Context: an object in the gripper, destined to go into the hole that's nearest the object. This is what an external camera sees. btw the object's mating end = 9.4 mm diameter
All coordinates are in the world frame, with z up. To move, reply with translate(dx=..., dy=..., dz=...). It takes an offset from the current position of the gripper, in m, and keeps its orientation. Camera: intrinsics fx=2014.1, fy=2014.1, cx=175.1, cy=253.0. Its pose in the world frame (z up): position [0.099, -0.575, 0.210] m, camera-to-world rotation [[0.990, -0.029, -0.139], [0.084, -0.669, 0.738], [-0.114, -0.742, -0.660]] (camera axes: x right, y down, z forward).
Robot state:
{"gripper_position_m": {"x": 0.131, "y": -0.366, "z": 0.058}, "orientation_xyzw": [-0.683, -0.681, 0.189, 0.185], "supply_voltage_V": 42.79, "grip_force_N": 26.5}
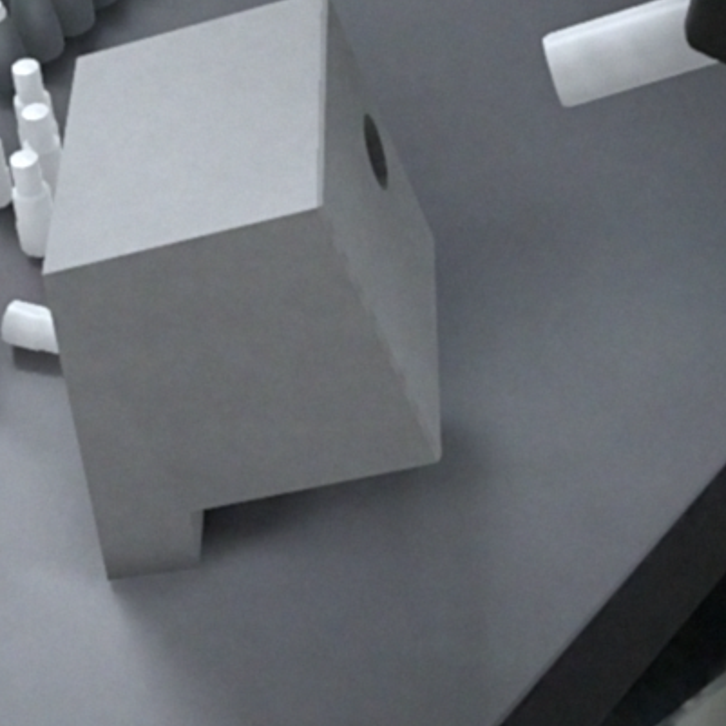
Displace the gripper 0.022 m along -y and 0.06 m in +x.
translate(dx=0.060, dy=-0.022, dz=0.000)
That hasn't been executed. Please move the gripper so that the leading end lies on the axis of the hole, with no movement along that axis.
translate(dx=0.000, dy=-0.008, dz=0.001)
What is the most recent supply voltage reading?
42.79 V
